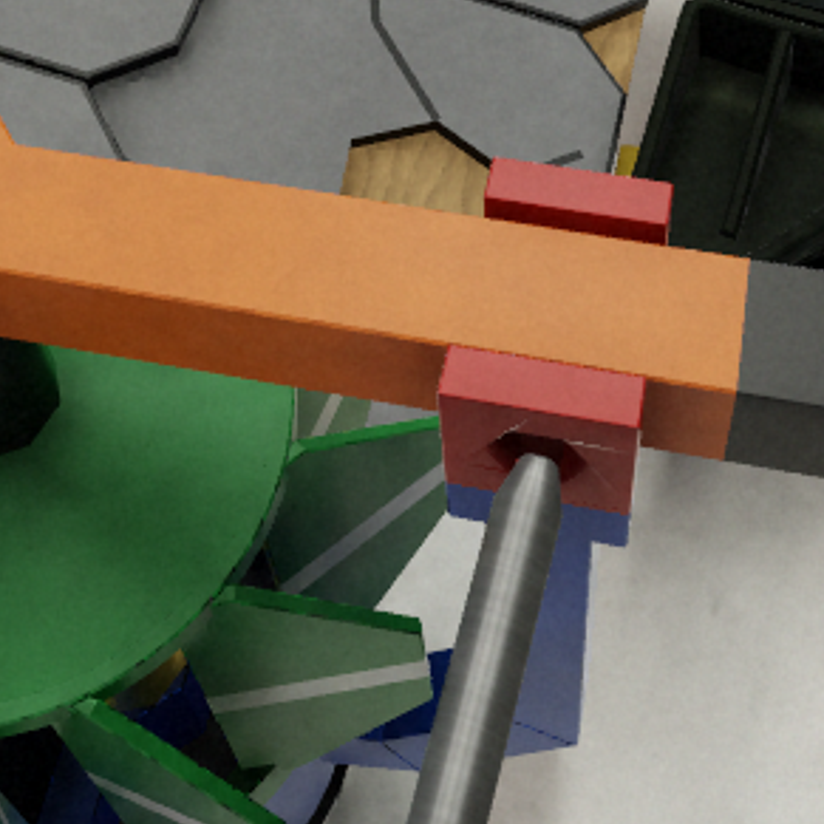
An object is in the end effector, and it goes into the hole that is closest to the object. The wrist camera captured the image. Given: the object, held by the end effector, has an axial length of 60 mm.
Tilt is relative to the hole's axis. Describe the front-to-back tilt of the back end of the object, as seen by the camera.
Leaning away from the camera

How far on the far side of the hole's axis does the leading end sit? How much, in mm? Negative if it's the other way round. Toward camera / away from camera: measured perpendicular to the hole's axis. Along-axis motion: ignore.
-7.8

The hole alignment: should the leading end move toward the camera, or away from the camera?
Away

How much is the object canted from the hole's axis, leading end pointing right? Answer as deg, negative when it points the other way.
4

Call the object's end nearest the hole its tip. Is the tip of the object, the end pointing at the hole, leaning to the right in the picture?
Yes

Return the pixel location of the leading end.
(540, 459)

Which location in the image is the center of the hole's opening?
(536, 456)

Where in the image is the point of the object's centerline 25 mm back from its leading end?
(457, 781)

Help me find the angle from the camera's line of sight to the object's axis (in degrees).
75 degrees

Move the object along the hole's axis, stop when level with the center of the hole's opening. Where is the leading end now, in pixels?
(547, 419)

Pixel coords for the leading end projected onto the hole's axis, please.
(528, 495)
